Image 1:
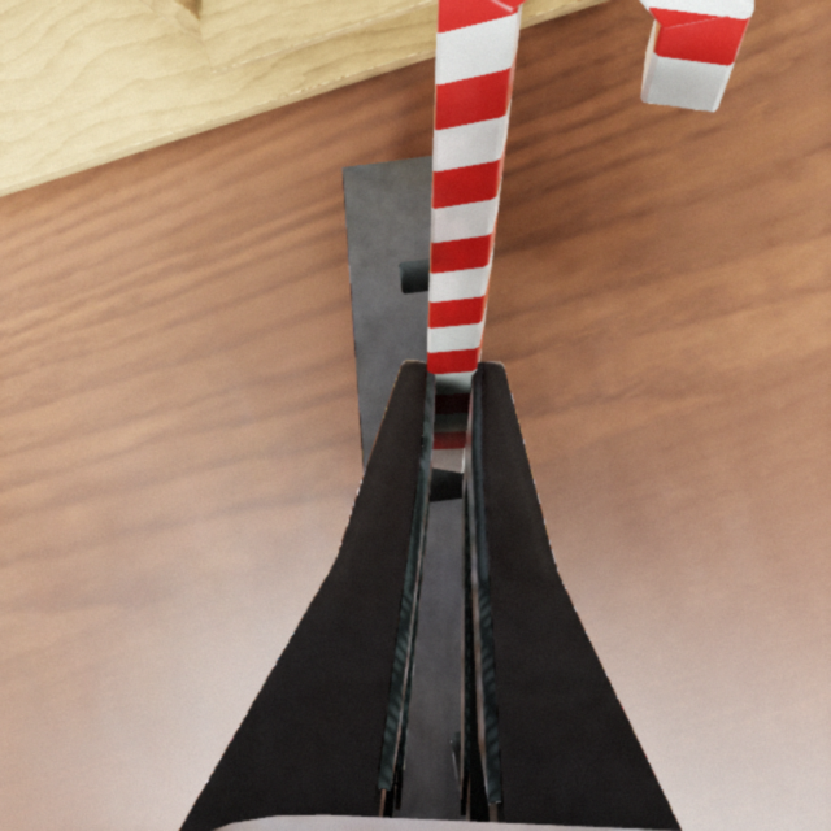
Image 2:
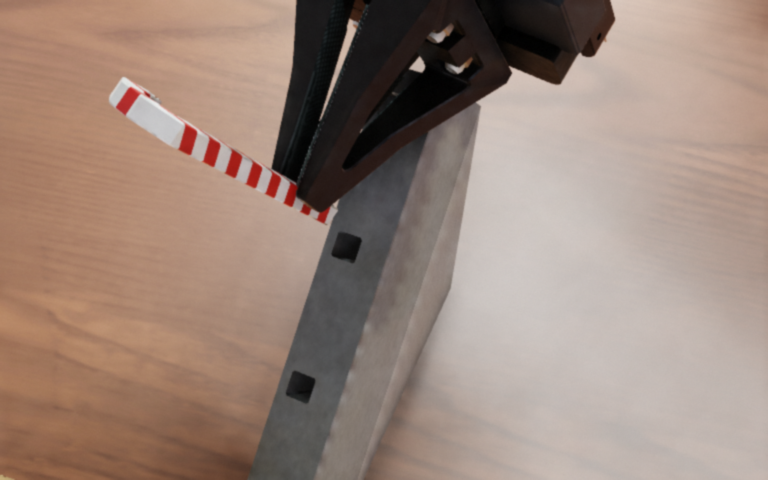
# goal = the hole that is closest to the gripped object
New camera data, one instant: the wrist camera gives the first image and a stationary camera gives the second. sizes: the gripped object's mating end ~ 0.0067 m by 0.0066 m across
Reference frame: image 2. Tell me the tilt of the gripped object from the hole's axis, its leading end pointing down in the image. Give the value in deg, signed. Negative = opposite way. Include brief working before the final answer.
Leading end at (326, 212)
50 mm back along its center line: (248, 170)
If it were straight, that would be at (254, 193)
The difference has a component of 20.4 px up in the image
At about 3.58 px/mm, that's 20.4 / 3.58 = 5.7 mm
Its tail end leans asin(5.7 / 50) = 7° that way, so its leading end points down in the image
So: +7
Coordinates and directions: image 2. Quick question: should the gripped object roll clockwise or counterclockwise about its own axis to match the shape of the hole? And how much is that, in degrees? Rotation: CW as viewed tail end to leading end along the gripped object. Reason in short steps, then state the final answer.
Across its leading end, its midline runs from (320, 220) to (332, 204)
Matched to the hole, that would run from (322, 222) to (330, 203)
So it's rolled about 16° clockwise
So: Counterclockwise, 16°
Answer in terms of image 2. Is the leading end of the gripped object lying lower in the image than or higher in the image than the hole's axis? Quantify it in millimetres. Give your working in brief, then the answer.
Leading end at (326, 212), hole at (346, 247)
Gap along the axis ≈ 23.9 mm
Pushed straight in, it lands at (354, 220)
Its miss has a component of 28.1 px up in the image
Scale that way ≈ 2.89 px/mm
Offset = 28.1 / 2.89 = 9.7 mm
So: Higher, 9.7 mm
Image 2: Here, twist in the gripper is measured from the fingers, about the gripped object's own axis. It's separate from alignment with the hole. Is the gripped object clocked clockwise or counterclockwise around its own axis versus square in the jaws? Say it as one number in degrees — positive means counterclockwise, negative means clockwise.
-8
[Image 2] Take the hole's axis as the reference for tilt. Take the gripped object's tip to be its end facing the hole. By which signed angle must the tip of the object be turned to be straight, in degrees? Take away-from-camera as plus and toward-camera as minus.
+4°
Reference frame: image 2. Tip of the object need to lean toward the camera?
No
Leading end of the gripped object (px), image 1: (447, 453)
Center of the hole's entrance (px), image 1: (447, 478)
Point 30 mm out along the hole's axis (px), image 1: (436, 382)
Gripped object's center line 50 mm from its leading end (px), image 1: (462, 257)
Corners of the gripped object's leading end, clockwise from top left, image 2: (325, 199), (339, 209), (327, 226), (313, 215)
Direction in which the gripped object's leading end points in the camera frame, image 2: [0.39, 0.21, 0.90]
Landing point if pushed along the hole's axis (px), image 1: (455, 524)
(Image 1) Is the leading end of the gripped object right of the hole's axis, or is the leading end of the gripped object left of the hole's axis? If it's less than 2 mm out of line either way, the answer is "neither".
neither
